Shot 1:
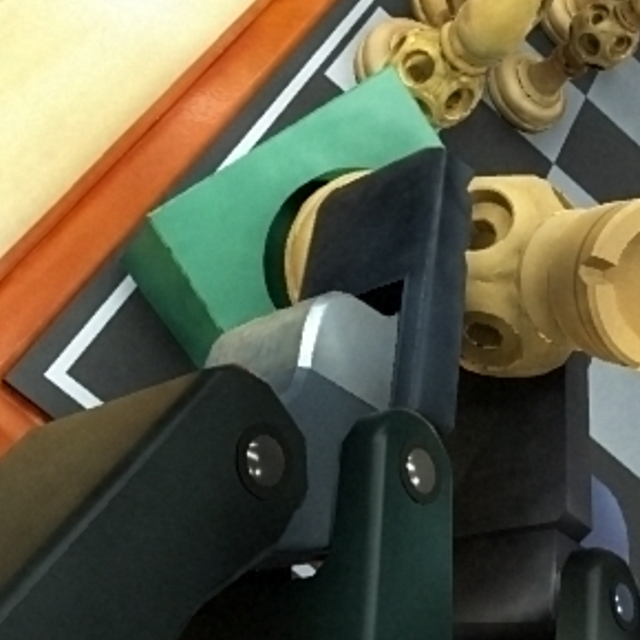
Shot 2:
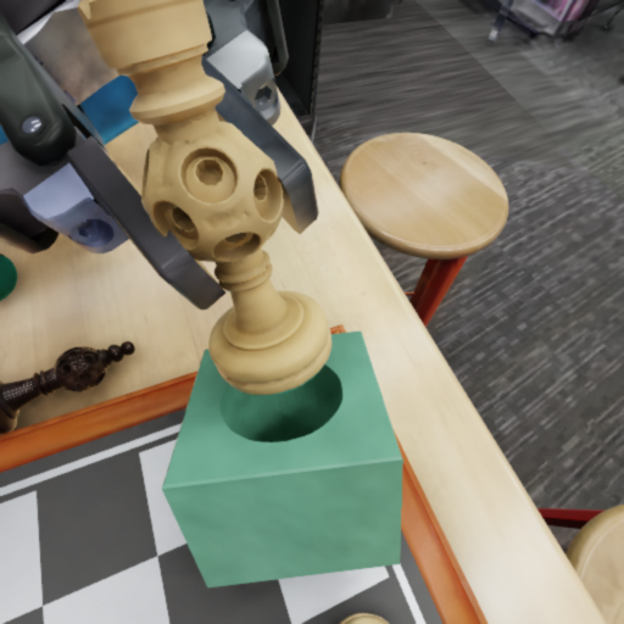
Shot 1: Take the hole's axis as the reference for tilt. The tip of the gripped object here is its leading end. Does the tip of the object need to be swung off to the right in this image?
Yes.
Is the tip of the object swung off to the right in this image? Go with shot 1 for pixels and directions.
No.
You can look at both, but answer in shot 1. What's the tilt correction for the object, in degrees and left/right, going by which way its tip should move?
12° right
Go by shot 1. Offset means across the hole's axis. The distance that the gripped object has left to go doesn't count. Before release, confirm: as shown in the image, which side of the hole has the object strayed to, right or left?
Left
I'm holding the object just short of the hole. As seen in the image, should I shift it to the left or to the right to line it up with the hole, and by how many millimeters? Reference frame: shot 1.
To the right, 0.9 mm
